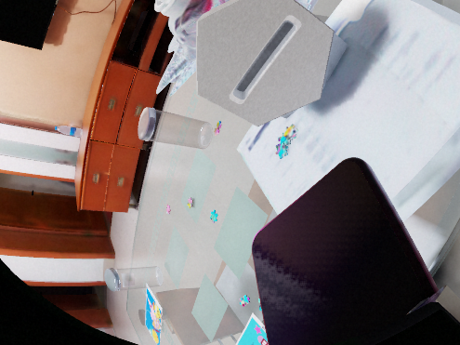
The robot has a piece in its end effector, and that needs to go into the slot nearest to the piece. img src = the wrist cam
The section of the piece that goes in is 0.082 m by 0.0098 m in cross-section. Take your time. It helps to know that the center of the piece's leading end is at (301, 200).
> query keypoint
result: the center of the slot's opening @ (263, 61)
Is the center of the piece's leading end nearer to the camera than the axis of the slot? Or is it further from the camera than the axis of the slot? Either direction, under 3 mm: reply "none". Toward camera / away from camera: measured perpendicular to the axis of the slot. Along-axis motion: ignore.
Further
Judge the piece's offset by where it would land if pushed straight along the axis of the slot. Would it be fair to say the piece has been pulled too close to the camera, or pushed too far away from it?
pushed
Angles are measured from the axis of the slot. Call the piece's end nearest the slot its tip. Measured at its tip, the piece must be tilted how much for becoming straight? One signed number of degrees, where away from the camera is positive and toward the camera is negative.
+4°
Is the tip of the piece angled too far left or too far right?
Too far left
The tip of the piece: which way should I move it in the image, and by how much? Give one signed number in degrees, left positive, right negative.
-2°
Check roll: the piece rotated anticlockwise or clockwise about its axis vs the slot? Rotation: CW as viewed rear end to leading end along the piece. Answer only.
Clockwise
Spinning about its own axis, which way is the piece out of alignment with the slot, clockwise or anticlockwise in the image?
It's out clockwise.
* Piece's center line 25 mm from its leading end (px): (313, 240)
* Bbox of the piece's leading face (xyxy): [256, 156, 353, 234]
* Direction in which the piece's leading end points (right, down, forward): [-0.22, -0.64, 0.73]
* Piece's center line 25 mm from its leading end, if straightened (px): (311, 238)
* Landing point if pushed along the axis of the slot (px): (271, 90)
